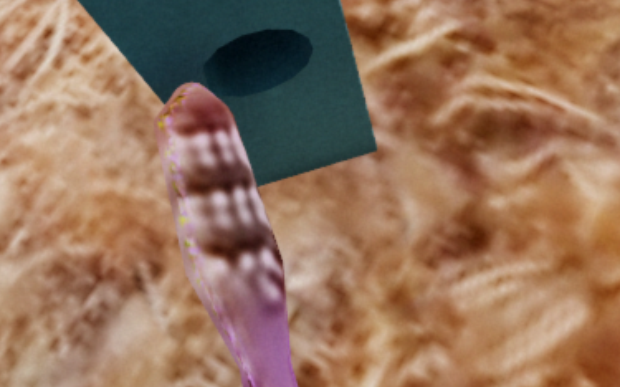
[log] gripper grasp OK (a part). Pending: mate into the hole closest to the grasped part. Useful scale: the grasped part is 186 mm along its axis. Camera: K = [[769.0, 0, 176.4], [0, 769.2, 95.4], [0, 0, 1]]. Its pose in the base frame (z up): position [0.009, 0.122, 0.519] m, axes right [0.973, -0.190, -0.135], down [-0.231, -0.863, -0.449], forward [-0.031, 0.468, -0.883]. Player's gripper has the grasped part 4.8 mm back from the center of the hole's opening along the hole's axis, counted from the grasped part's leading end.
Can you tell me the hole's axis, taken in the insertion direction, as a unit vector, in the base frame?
[0.00, 1.00, 0.00]
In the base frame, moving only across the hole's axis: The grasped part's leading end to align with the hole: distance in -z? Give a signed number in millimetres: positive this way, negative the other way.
4.7
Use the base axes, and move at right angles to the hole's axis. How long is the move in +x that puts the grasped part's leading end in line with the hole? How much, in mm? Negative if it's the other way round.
11.1
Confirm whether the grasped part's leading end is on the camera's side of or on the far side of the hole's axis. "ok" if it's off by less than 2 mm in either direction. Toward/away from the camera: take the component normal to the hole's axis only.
Camera's side
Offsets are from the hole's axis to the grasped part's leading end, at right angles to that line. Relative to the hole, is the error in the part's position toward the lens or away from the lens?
Toward the lens
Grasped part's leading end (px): (187, 95)
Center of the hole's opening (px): (254, 65)
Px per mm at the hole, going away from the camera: 3.1
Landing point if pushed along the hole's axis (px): (181, 67)
